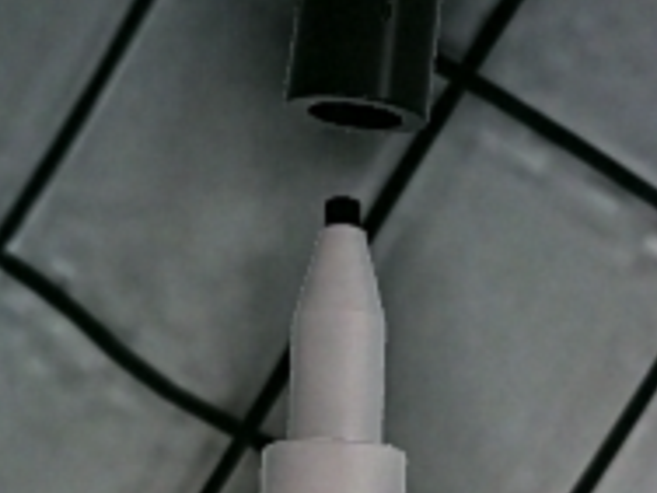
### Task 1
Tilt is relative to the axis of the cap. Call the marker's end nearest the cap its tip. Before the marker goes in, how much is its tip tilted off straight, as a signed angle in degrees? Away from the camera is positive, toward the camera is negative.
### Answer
+10.6°

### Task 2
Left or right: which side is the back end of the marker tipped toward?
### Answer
Right

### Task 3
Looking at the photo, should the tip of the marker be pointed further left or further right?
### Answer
It should be pointed further right.

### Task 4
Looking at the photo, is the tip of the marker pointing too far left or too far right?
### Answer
It's pointing too far left.
